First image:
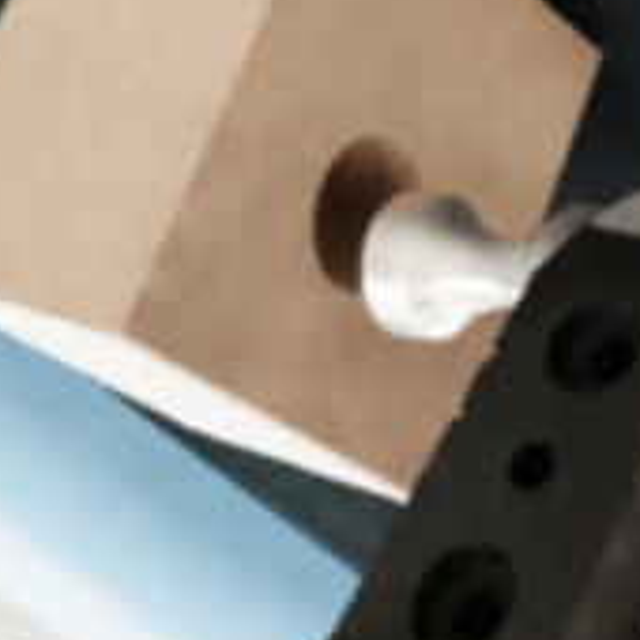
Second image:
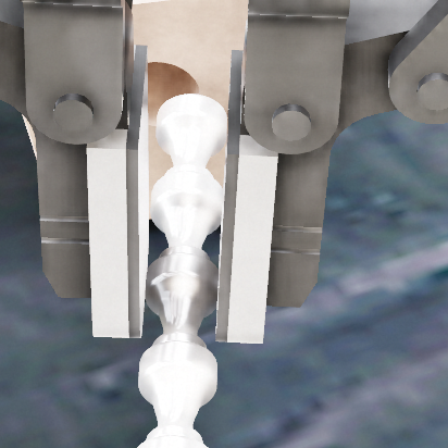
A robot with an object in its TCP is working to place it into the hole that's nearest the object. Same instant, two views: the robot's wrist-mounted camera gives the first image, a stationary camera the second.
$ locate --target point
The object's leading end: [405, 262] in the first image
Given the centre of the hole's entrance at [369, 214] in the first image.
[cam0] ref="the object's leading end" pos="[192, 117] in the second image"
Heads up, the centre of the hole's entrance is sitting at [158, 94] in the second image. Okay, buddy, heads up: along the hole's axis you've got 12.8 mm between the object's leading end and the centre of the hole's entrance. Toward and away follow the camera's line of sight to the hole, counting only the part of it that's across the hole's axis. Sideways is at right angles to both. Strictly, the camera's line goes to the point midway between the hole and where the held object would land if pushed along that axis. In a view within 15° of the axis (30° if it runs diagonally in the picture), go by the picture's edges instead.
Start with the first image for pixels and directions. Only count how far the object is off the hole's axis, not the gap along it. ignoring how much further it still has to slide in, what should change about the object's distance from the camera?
make it farther
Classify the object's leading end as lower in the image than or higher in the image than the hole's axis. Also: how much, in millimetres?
3 mm lower
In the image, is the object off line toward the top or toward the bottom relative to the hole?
Toward the bottom
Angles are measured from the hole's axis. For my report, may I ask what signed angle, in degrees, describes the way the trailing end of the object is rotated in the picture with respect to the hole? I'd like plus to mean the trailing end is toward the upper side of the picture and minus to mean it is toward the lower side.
+5°
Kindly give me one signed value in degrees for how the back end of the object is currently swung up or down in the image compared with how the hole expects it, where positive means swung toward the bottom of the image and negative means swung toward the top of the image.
-5°
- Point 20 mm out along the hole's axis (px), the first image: [545, 251]
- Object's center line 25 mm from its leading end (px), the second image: [185, 237]
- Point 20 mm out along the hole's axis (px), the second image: [149, 177]
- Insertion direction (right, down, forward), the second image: [0.00, -0.69, 0.72]
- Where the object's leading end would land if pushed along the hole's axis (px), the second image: [196, 65]
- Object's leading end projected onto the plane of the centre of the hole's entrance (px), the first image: [294, 237]
